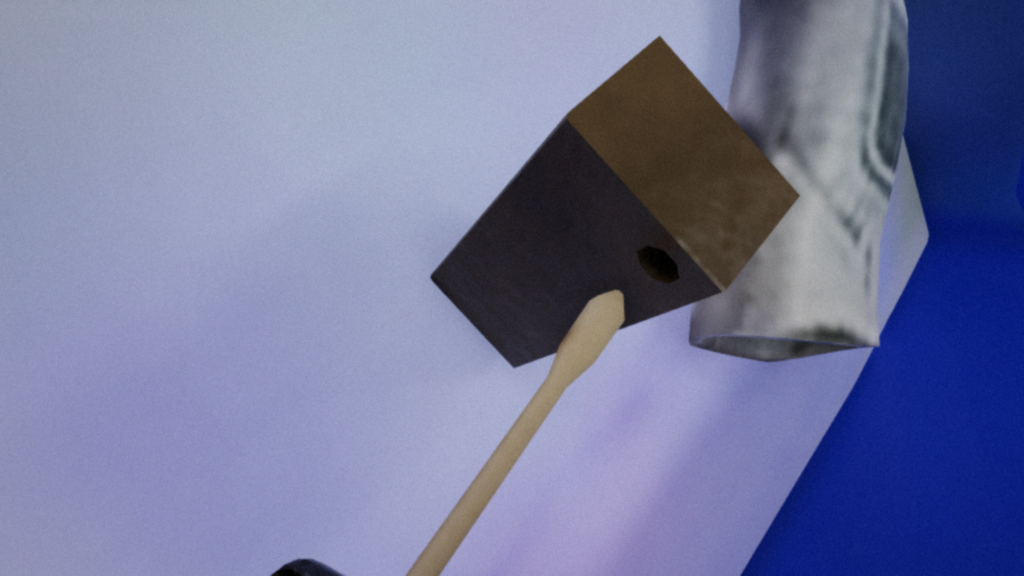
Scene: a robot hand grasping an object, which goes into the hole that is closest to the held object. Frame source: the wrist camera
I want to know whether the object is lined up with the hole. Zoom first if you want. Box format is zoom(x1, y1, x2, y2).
zoom(420, 180, 700, 460)
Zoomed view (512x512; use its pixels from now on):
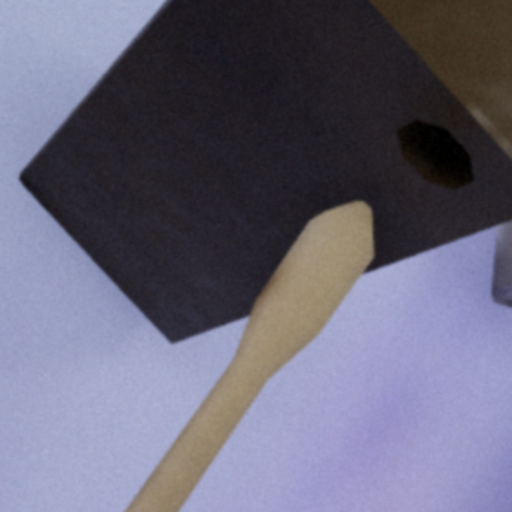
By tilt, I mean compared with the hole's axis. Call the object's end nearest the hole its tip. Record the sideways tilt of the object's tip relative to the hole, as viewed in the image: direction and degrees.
Left, 6°
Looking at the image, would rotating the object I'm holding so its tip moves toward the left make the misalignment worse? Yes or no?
Yes
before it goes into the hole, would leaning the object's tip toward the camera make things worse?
no
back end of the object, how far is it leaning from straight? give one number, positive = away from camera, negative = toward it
-10°
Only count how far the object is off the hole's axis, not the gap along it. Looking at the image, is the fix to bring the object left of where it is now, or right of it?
The fix is to bring it right.
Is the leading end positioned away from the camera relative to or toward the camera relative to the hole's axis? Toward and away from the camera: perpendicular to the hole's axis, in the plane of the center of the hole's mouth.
away
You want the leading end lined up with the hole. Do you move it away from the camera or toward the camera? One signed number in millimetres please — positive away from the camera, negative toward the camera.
-5.8
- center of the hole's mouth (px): (435, 155)
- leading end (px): (361, 209)
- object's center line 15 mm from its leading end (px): (255, 362)
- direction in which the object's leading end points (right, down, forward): [0.53, -0.62, 0.58]
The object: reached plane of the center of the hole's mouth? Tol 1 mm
no
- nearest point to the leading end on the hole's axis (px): (407, 186)
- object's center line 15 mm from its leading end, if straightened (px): (225, 360)
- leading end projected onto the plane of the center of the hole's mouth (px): (388, 179)
